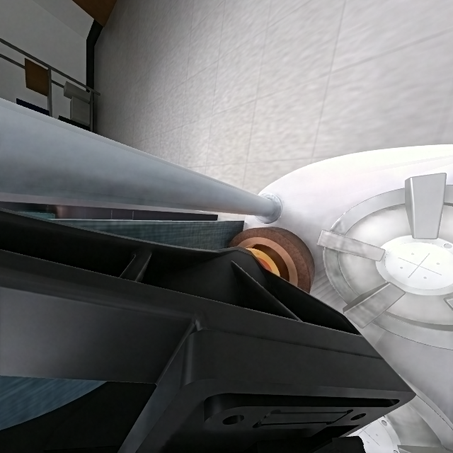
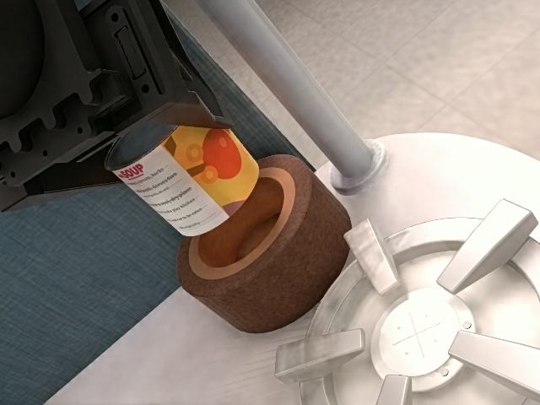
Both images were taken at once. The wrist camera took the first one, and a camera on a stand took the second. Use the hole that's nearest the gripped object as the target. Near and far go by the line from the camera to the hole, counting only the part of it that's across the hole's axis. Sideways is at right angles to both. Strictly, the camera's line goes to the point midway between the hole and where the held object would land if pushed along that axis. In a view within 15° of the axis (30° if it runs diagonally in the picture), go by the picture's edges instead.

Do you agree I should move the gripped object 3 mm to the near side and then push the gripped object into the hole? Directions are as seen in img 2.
Not yet. That move goes the wrong way. Tilt the gripped object's rear end 4 degrees toward the bottom of the picture, pivoting on its leading end. Shift the gripped object 3 mm to the far side. Then slide it straight in.
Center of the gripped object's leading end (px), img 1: [251, 277]
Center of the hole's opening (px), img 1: [259, 272]
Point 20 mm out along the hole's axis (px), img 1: [251, 277]
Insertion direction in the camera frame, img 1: [0.60, -0.03, 0.80]
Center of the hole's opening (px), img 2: [239, 220]
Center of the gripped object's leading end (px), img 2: [217, 195]
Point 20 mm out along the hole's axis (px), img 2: [217, 200]
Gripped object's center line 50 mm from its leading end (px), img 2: [157, 132]
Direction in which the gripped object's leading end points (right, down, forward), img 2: [0.57, 0.65, 0.50]
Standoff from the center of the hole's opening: 24 mm
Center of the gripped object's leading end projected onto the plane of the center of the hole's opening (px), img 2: [243, 219]
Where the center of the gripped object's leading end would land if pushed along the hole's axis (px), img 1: [261, 271]
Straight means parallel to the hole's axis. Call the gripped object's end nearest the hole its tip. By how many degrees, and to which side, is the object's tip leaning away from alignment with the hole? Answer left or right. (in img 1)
2 degrees, right
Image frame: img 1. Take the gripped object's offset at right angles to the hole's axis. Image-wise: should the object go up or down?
Down
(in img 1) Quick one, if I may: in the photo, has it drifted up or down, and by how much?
Up, 2 mm
